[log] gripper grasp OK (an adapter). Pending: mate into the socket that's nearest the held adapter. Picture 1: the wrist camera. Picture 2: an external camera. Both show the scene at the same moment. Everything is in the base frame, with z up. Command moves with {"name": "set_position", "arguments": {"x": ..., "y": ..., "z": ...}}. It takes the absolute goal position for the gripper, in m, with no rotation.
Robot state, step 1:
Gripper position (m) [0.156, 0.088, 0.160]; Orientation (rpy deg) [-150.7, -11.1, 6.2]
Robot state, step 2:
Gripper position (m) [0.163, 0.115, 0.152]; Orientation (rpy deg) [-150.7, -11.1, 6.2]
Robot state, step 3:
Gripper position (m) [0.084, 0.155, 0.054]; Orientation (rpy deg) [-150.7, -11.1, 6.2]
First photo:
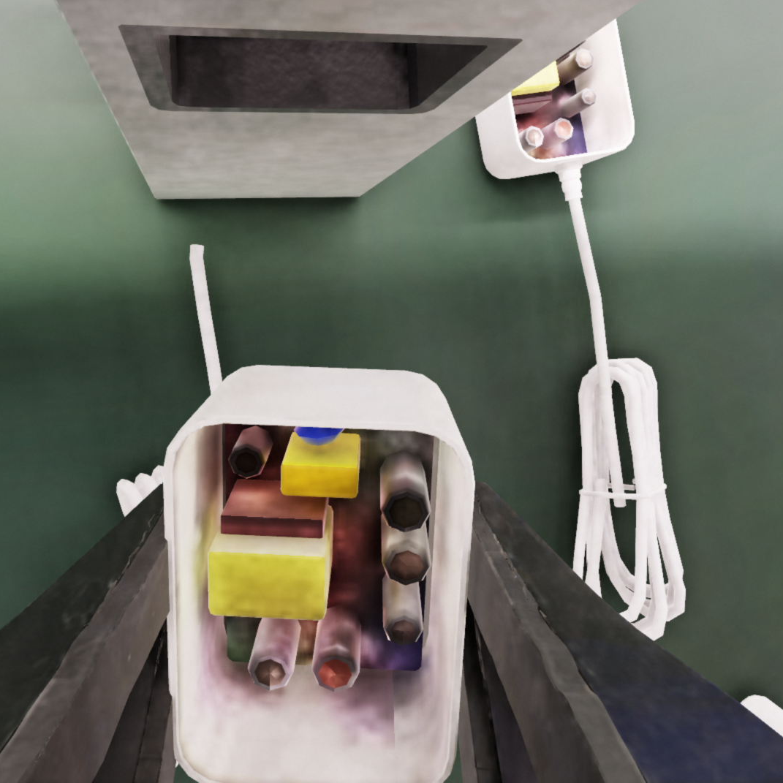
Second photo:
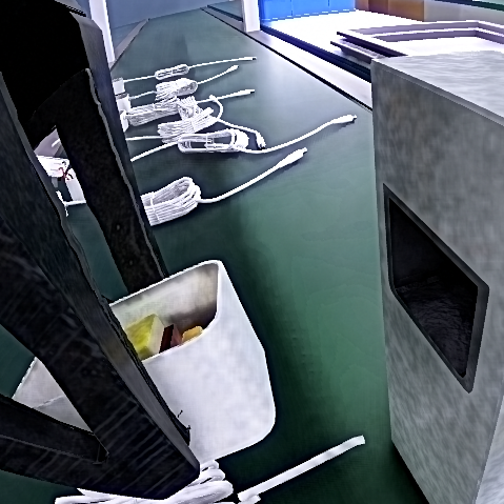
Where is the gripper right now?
[0.084, 0.155, 0.054]
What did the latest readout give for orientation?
[-150.7, -11.1, 6.2]
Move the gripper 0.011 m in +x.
{"name": "set_position", "arguments": {"x": 0.095, "y": 0.155, "z": 0.054}}
